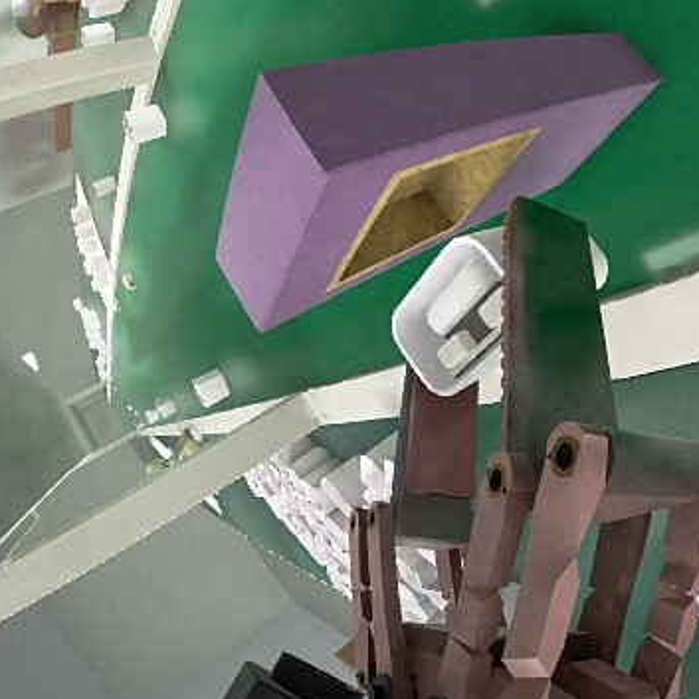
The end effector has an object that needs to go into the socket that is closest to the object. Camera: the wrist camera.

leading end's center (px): [475, 260]
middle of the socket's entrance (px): [433, 207]
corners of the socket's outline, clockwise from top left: [400, 178], [532, 133], [454, 226], [336, 283]
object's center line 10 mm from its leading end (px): [496, 288]
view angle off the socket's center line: 74.4°
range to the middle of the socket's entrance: 15.0 cm
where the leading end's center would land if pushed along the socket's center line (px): [438, 211]
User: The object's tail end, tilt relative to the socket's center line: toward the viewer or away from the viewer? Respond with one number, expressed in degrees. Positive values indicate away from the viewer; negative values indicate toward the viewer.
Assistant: -6.9
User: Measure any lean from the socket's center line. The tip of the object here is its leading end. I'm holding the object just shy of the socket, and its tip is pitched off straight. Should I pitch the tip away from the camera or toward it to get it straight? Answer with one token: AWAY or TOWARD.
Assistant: TOWARD
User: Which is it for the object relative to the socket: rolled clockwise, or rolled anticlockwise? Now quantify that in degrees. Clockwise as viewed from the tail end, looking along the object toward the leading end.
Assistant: clockwise, 9.0°
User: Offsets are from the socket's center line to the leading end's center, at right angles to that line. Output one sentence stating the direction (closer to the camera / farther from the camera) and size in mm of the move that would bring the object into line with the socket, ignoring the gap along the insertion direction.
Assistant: Move it 6.7 mm closer to the camera.
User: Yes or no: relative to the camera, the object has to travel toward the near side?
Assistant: Yes
